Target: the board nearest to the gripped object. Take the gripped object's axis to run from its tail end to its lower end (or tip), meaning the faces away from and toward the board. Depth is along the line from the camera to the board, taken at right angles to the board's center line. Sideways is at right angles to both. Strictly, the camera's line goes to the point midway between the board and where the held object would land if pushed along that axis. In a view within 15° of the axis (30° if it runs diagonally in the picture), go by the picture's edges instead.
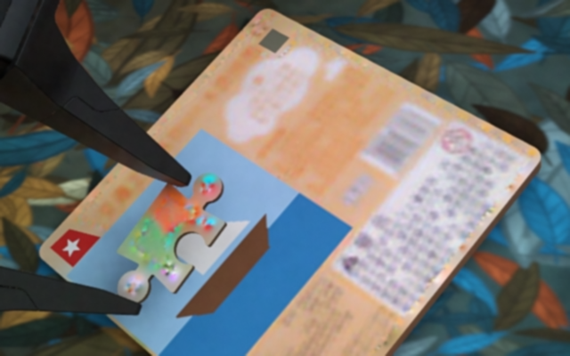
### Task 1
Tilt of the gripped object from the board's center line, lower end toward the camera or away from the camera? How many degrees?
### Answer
Away, 11.7°
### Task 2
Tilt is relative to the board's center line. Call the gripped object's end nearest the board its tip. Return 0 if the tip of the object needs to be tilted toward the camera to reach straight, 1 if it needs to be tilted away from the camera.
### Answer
0
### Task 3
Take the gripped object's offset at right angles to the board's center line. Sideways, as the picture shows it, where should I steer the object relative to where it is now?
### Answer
Further right
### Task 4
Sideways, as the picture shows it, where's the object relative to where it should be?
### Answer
Too far left
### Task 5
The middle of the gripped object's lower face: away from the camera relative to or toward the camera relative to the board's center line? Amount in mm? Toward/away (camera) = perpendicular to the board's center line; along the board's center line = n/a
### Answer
Toward, 12.3 mm
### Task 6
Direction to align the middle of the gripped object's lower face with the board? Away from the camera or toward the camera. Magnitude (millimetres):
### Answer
Away, 12.3 mm
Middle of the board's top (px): (275, 206)
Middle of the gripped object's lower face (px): (172, 239)
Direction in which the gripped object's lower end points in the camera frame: [0.25, 0.30, 0.92]
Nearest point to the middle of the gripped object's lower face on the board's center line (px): (242, 153)
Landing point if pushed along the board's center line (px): (212, 285)
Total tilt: 13.0°
